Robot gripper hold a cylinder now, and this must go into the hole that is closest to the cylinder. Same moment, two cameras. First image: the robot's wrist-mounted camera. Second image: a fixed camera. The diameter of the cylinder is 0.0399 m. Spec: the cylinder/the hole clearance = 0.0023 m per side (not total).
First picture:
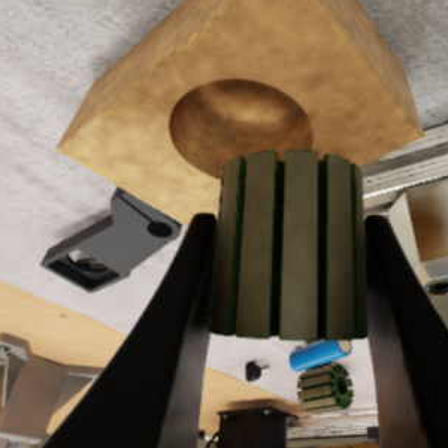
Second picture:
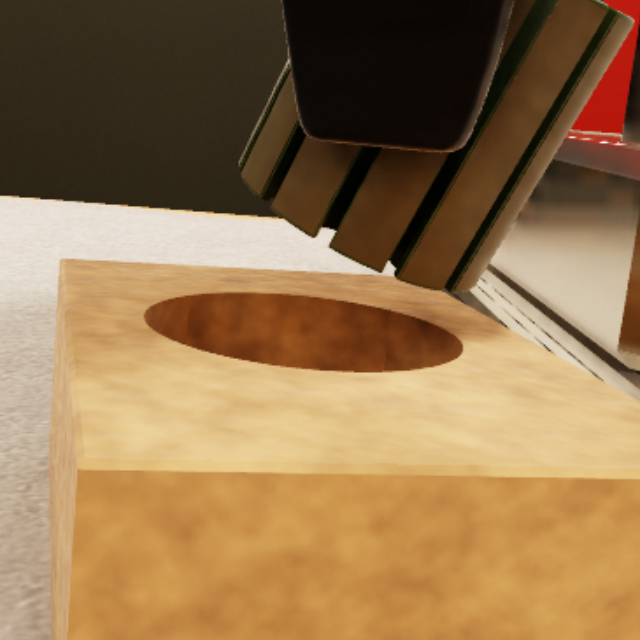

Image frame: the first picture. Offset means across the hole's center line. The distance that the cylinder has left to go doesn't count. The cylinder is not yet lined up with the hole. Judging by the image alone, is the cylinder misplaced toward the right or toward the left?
Toward the right

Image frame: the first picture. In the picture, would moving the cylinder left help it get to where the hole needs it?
Yes

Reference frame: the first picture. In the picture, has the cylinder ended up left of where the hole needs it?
No

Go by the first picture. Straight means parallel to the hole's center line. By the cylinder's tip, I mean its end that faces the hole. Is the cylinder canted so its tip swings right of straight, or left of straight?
Left

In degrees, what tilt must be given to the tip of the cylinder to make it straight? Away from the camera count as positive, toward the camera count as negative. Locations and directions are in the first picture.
+23°

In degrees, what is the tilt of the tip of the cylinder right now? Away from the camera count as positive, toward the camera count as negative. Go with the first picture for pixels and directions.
-23°

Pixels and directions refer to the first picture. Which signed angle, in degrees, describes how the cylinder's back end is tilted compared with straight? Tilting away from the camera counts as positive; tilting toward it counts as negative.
+23°
